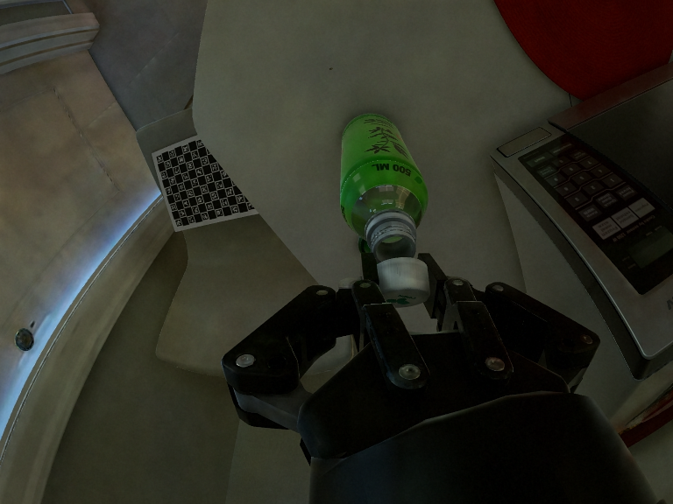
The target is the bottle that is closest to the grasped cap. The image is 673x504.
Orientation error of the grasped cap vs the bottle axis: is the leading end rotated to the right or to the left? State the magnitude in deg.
5 degrees right
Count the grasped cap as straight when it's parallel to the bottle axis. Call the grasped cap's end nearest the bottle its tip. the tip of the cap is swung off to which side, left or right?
right
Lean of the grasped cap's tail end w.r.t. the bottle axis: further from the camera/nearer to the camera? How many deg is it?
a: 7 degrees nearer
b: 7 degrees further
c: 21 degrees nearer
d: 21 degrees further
d
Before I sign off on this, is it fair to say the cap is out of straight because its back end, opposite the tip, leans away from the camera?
Yes
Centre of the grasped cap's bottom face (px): x=399, y=269
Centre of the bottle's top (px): x=394, y=251
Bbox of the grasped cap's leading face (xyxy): [372, 256, 427, 280]
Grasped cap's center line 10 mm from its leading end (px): x=401, y=286
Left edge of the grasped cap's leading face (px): x=372, y=272
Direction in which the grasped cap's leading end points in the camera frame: [0.02, -0.88, 0.48]
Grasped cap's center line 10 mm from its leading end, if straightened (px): x=402, y=282
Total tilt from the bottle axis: 22 degrees
